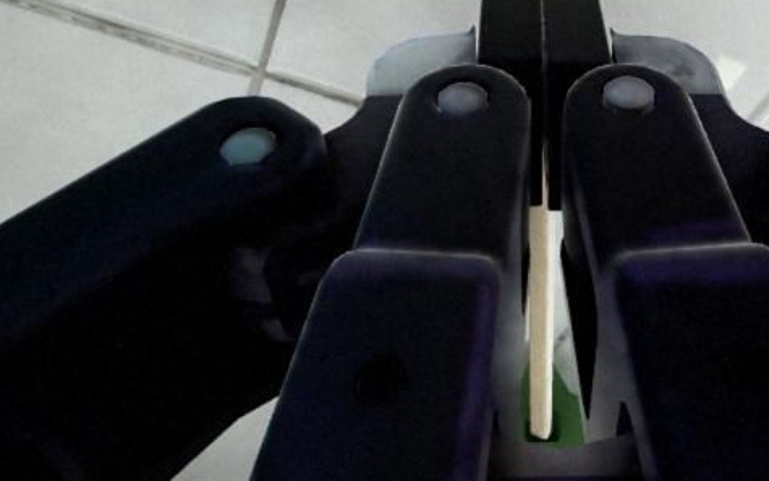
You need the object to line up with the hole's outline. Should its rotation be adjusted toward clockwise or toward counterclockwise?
It should be adjusted toward counterclockwise.
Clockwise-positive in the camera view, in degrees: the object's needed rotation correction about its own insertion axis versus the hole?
-25.9°
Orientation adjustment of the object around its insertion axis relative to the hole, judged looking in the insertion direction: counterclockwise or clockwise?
counterclockwise
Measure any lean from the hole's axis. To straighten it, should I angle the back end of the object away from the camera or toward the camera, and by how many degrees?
Away from the camera, 2.0 degrees
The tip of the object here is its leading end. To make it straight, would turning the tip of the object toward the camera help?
Yes
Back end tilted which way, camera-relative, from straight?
Toward the camera.
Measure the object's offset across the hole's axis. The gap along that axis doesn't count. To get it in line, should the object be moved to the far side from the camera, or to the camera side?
To the far side from the camera, 3.0 mm.
